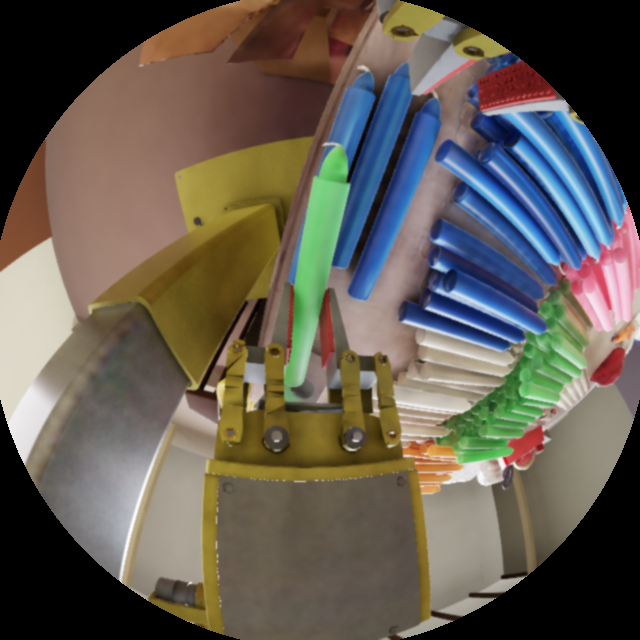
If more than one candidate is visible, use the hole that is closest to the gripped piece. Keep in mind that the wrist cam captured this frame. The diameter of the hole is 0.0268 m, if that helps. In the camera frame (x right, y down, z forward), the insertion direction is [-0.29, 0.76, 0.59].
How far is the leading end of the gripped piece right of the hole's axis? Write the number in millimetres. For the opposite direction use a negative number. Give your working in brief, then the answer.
Leading end at [292, 378], hole at [302, 387]
Gap along the axis ≈ 16.1 mm
Pushed straight in, it lands at [289, 387]
Its miss has a component of 12.0 px left
Scale that way ≈ 0.94 px/mm
Offset = 12.0 / 0.94 = 12.8 mm
=> -12.8
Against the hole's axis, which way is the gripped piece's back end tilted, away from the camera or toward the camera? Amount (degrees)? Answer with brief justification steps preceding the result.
If it were straight, the gripped piece would be seen about 38° from end-on
It's seen about 39° from end-on
Its back end leans 39 - 38 = 1° away from the camera, so its leading end points toward the camera
=> Away, 1°
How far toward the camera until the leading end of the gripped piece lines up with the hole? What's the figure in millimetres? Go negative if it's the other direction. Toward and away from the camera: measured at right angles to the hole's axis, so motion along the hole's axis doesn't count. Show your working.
Leading end at [292, 378], hole at [302, 387]
Gap along the axis ≈ 16.1 mm
Pushed straight in, it lands at [289, 387]
Its miss has a component of 3.7 px toward the camera
Scale that way ≈ 0.75 px/mm
Offset = 3.7 / 0.75 = 4.9 mm
=> -4.9
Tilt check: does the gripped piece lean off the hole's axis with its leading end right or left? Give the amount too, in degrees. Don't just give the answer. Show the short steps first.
Leading end at [292, 378]
50 mm back along its center line: [299, 342]
If it were straight, that would be at [304, 344]
The difference has a component of 5.9 px left
At about 1.16 px/mm, that's 5.9 / 1.16 = 5.1 mm
Its back end leans asin(5.1 / 50) = 6° that way, so its leading end points right
=> Right, 6°
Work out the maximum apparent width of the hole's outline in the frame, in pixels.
25 px
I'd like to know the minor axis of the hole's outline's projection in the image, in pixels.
20 px
